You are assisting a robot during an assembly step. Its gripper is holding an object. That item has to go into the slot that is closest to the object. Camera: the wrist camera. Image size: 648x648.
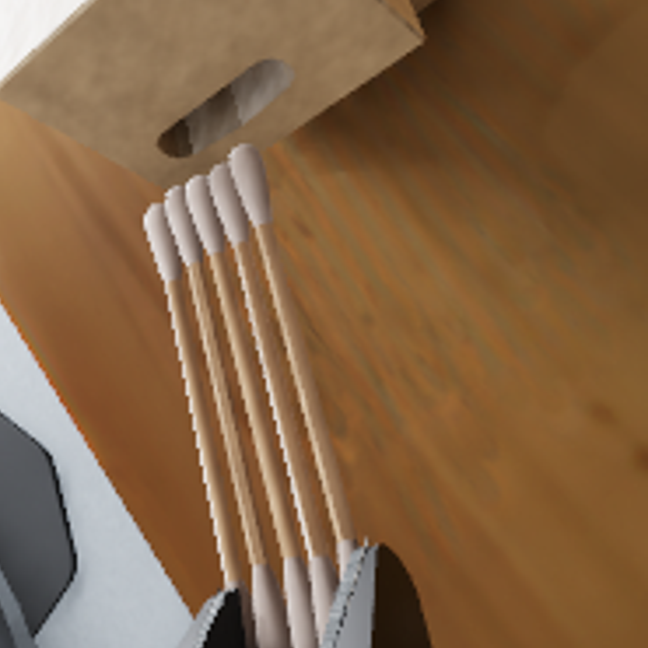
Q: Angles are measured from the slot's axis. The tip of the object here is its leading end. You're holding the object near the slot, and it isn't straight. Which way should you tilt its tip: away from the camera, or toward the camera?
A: away
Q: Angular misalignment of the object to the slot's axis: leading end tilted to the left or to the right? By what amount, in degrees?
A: 0 deg
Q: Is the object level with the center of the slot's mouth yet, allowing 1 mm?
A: no
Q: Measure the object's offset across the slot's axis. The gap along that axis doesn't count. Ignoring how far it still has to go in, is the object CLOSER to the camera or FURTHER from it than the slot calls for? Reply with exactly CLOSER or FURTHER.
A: CLOSER
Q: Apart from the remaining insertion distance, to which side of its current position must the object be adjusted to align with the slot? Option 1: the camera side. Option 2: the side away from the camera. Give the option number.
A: 2
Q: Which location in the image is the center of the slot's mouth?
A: (225, 112)
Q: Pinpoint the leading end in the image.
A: (200, 173)
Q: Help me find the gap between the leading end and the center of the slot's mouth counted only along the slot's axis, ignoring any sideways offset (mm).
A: 12.6 mm
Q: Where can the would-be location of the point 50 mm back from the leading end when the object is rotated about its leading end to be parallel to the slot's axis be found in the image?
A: (276, 502)
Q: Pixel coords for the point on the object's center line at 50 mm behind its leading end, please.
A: (280, 510)
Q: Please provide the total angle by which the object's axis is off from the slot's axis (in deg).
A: 5 deg
